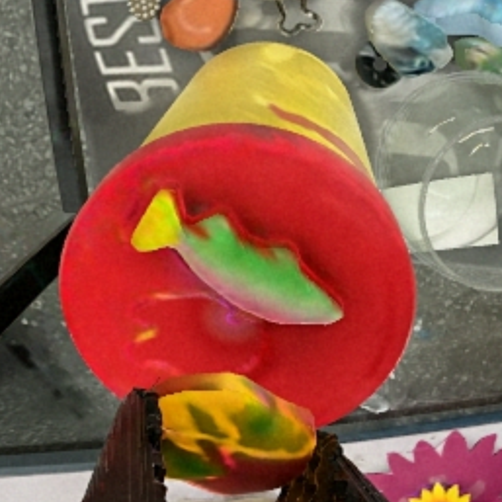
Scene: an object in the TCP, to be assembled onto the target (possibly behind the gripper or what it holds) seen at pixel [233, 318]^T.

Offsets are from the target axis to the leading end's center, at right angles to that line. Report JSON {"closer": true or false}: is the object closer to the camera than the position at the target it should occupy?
{"closer": true}
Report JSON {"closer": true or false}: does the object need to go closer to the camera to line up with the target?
{"closer": false}
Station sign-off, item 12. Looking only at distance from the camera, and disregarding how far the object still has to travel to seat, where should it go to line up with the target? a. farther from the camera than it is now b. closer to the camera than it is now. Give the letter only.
a
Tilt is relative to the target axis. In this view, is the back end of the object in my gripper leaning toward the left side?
No
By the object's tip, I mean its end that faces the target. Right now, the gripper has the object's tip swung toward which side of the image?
Left
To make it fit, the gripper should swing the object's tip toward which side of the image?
Right
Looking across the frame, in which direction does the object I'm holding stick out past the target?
To the right.
